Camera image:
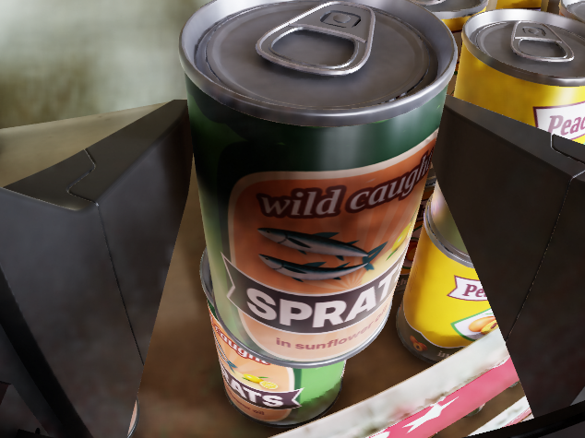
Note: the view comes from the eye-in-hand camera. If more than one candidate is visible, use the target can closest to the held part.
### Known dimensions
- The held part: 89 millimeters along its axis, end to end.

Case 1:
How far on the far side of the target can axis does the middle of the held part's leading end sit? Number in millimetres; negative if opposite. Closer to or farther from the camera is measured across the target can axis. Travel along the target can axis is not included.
-13.1
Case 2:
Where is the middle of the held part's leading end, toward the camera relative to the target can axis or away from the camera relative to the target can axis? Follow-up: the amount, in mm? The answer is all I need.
13.1 mm toward
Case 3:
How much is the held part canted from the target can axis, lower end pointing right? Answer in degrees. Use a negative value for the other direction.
-1
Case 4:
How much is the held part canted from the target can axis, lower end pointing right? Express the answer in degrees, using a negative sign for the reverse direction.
-1
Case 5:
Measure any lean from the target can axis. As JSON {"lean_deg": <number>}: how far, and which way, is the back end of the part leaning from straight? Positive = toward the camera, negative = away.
{"lean_deg": 3}
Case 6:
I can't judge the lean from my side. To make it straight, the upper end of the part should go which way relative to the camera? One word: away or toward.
away
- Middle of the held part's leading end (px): (302, 292)
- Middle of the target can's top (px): (282, 263)
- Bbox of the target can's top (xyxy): [200, 207, 365, 331]
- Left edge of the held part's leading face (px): (213, 287)
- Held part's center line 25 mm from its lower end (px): (306, 243)
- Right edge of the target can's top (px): (366, 262)
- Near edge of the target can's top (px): (279, 332)
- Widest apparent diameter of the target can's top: 166 px
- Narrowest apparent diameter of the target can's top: 123 px
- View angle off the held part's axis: 33 deg
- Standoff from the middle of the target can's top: 1.8 mm
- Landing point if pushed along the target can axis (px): (302, 295)
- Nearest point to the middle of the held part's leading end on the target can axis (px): (282, 260)
